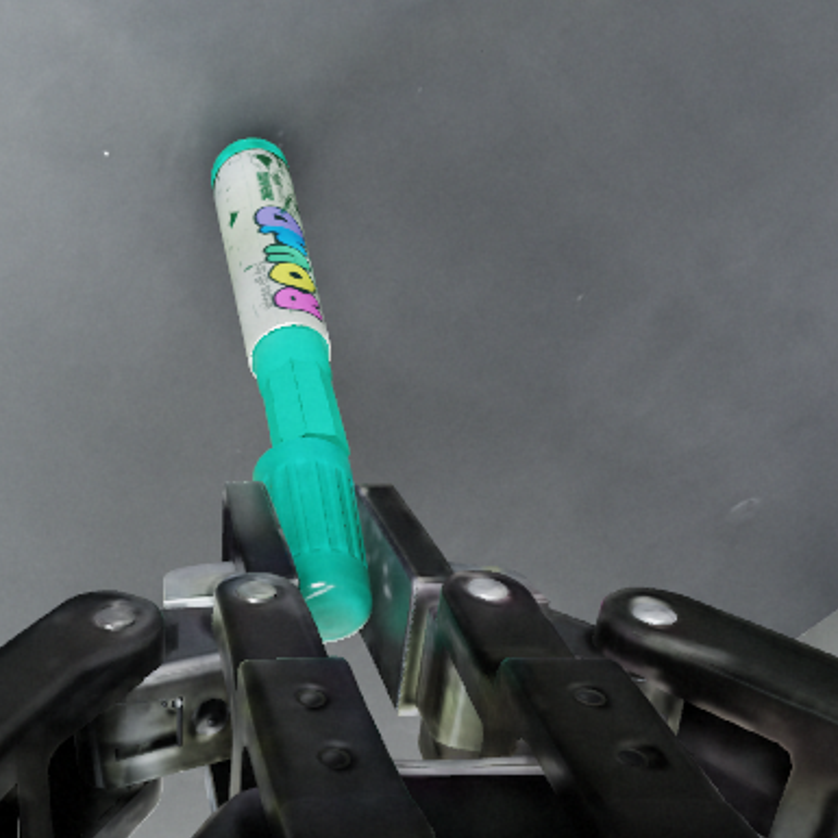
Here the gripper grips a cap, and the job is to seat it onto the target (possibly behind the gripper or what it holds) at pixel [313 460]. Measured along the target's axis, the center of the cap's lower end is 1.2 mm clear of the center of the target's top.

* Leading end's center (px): (300, 473)
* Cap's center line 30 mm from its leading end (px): (322, 605)
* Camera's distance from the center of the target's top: 17.4 cm
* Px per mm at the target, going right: 5.8
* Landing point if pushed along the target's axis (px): (299, 469)
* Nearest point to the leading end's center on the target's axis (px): (314, 464)
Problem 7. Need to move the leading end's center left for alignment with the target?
No
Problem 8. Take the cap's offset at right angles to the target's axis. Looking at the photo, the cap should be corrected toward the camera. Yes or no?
Yes
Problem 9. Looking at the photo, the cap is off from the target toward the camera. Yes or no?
No
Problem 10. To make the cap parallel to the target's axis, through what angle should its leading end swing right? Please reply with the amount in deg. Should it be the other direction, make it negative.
-1
